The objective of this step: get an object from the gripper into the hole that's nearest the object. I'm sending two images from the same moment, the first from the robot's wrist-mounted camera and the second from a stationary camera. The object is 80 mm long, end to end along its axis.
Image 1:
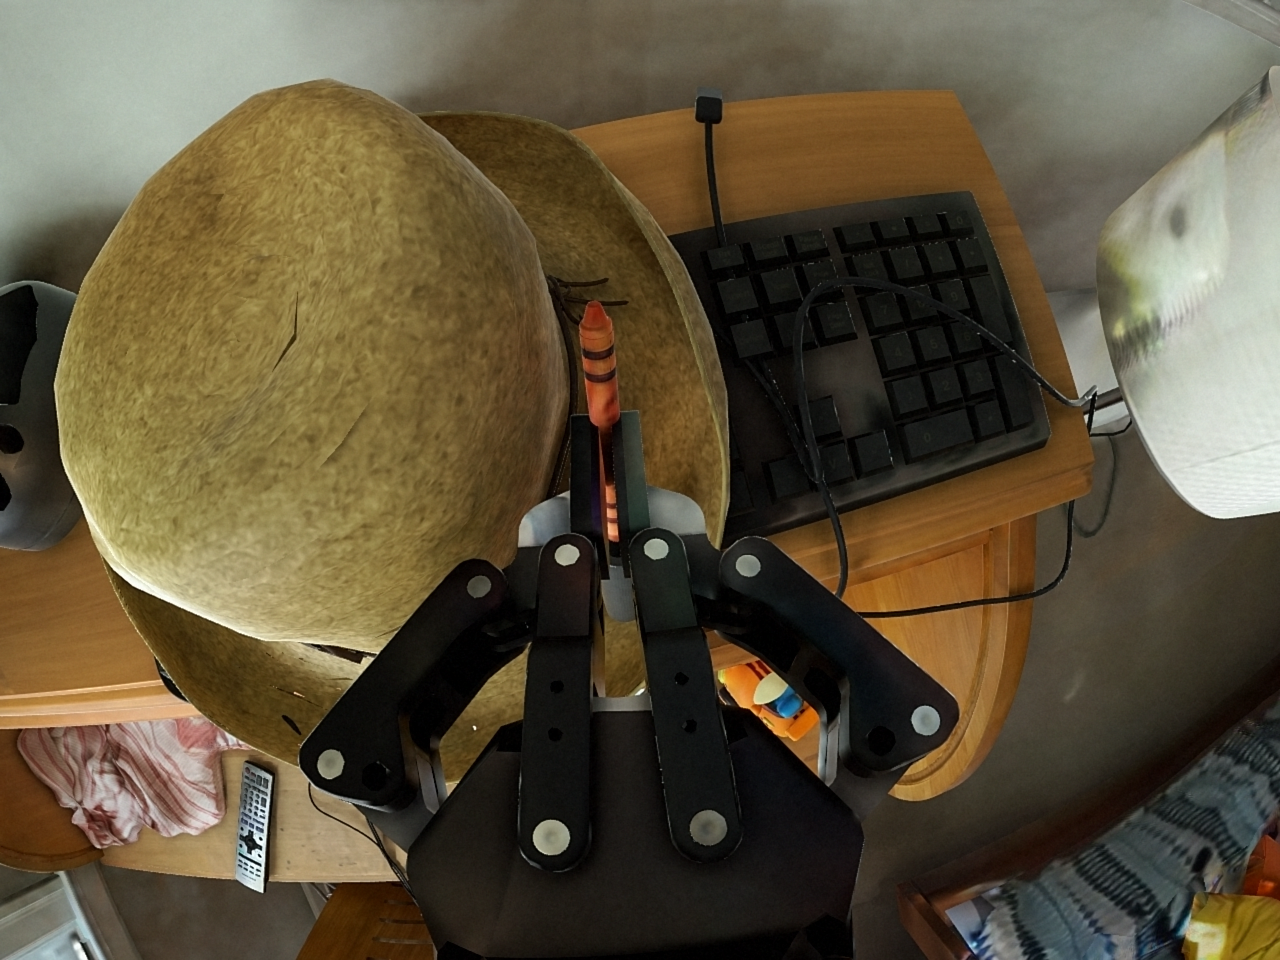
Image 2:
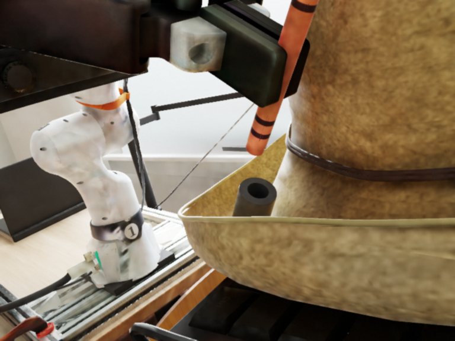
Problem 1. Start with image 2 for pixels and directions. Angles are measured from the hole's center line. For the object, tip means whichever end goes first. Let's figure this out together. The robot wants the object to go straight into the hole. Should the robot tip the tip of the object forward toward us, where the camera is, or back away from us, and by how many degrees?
Forward toward us, 2.6 degrees.
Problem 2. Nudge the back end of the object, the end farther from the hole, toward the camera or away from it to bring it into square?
Away from it
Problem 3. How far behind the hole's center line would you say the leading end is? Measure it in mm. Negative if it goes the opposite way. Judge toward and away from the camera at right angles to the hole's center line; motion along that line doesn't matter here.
+3.4
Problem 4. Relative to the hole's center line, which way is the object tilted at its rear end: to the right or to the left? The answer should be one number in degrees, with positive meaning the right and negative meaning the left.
+4.0
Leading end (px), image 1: (617, 532)
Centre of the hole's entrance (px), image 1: (618, 545)
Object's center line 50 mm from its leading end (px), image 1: (603, 407)
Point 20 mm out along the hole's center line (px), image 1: (614, 511)
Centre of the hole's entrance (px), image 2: (258, 190)
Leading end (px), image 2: (254, 149)
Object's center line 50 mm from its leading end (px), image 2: (292, 37)
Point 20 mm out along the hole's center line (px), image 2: (267, 154)
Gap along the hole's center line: 17.8 mm
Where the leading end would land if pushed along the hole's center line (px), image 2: (246, 181)
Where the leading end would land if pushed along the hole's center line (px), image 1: (620, 562)
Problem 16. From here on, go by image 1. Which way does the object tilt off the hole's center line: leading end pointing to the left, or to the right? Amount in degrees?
0.0°
